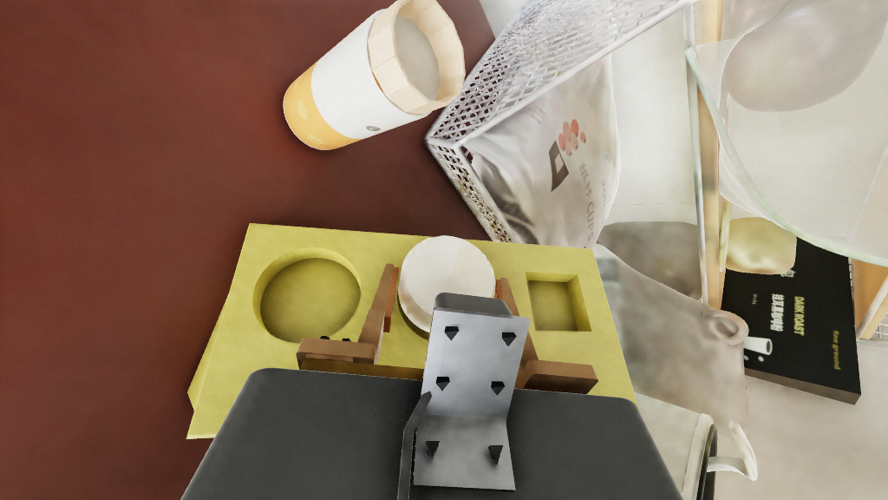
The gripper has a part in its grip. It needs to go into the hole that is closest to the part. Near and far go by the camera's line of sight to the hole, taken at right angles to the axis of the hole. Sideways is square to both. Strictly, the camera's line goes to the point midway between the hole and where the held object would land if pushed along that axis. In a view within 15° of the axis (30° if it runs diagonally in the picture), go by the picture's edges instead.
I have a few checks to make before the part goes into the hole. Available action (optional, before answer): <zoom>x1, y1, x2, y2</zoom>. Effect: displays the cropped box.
<zoom>330, 200, 540, 410</zoom>
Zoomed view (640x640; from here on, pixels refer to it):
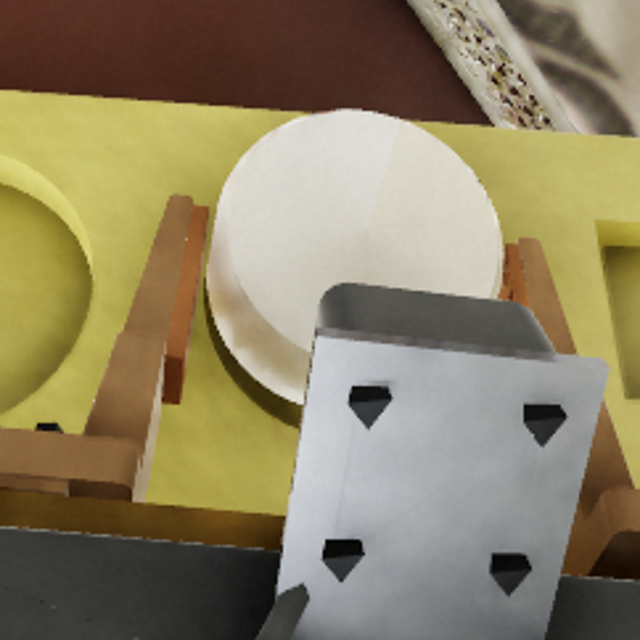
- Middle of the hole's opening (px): [345, 296]
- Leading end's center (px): [341, 277]
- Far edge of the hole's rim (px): [408, 192]
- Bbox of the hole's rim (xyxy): [203, 170, 479, 439]
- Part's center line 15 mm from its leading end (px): [357, 249]
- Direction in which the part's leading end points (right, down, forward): [-0.19, 0.46, 0.87]
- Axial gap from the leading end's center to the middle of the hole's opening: 9 mm
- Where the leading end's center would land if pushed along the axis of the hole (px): [332, 292]

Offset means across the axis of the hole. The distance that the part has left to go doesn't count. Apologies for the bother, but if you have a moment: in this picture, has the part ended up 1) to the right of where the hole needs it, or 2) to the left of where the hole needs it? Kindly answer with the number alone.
2

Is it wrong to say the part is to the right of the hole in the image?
Yes

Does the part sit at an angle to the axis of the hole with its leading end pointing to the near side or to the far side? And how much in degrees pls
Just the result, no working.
1 degree to the far side

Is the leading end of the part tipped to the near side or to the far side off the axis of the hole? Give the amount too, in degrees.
1 degree to the far side
